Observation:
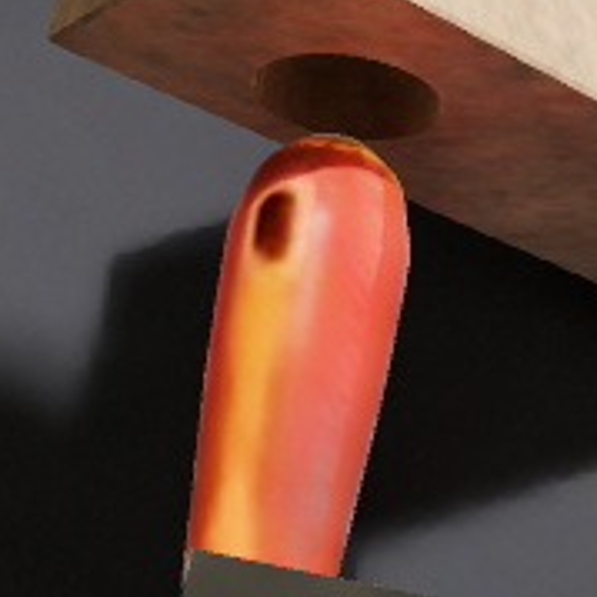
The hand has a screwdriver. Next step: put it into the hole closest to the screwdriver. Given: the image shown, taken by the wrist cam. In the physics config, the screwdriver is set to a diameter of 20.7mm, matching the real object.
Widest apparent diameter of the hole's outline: 194 px
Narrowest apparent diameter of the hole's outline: 82 px

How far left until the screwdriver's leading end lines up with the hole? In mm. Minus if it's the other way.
-0.4
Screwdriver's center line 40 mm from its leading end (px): [274, 491]
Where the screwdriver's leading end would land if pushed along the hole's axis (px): [341, 113]
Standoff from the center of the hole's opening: 4.4 mm

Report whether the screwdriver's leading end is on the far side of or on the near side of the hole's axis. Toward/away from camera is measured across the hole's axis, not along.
Far side

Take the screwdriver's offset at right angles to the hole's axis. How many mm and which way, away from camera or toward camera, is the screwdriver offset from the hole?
4.2 mm away from the camera.

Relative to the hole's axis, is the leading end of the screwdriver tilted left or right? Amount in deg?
Right, 1 deg
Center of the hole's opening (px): [346, 99]
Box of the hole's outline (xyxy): [250, 53, 443, 139]
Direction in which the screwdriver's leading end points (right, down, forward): [0.16, -0.90, 0.41]
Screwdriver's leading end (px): [336, 147]

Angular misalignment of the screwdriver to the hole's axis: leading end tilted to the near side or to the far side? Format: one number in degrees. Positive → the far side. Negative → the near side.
0
